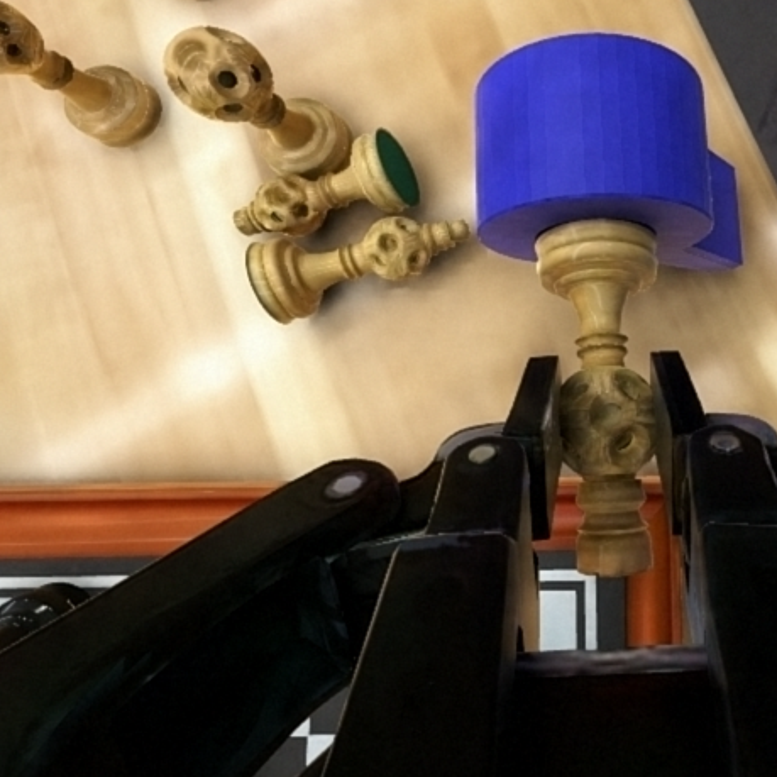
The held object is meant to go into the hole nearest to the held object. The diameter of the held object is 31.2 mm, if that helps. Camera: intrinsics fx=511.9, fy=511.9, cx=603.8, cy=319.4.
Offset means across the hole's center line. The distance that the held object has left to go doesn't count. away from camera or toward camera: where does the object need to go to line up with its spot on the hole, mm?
away from camera, 4 mm
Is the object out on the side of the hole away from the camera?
No
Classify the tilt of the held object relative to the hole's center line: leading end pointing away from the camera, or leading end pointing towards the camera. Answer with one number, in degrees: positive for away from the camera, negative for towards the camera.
9
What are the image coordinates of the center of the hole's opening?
(595, 238)
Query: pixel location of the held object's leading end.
(596, 247)
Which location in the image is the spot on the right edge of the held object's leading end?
(657, 244)
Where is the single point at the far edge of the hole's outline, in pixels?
(596, 253)
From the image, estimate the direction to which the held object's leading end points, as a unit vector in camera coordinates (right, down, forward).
[-0.05, -0.96, 0.28]
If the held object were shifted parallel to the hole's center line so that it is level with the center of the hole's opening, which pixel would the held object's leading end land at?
(595, 233)
